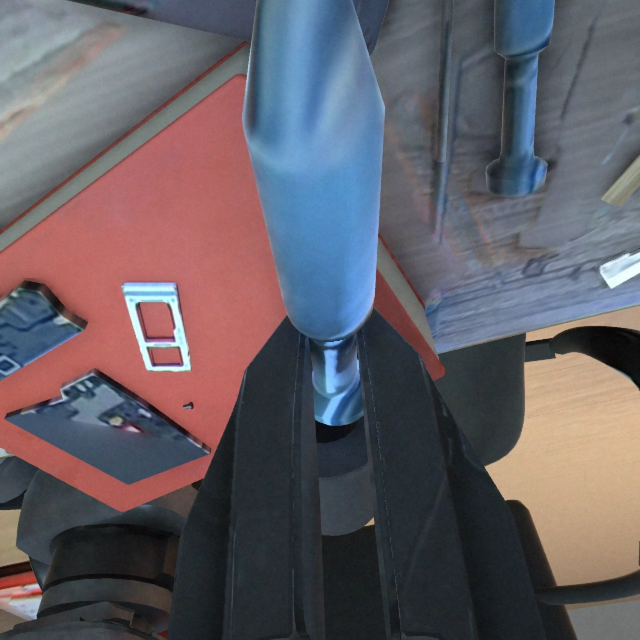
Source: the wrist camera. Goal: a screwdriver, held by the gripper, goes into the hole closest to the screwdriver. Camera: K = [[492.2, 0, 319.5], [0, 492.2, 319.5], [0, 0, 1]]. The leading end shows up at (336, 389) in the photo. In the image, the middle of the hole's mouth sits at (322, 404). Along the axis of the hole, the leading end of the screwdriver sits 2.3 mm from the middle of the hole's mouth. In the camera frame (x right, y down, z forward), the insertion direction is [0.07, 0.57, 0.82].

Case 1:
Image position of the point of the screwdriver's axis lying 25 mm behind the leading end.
(334, 340)
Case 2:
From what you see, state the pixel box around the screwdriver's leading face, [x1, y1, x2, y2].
[298, 355, 374, 426]
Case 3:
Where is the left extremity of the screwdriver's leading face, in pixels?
(298, 393)
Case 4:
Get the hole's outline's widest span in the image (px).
81
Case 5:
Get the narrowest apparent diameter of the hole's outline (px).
74
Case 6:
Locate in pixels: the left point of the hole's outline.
(282, 408)
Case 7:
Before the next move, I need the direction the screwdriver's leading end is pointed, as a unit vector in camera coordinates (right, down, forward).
[0.05, 0.49, 0.87]
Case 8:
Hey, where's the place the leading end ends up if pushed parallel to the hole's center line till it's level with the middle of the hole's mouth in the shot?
(337, 393)
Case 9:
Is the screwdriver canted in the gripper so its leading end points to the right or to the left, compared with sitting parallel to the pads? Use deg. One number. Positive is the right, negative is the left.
-2.2
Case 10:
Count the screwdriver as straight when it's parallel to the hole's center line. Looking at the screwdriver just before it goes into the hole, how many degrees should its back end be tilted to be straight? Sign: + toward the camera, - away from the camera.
-5.6°
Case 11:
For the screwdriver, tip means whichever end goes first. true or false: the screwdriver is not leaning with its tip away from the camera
false
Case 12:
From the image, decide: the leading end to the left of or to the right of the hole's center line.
Right
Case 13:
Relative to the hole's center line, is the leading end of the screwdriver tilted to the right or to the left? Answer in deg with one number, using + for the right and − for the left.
-0.4
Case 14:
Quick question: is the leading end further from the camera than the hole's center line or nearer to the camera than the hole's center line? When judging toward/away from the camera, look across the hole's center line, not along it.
Further
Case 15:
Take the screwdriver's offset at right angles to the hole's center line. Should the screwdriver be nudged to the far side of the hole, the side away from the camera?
No
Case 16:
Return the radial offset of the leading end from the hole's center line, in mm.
4.2
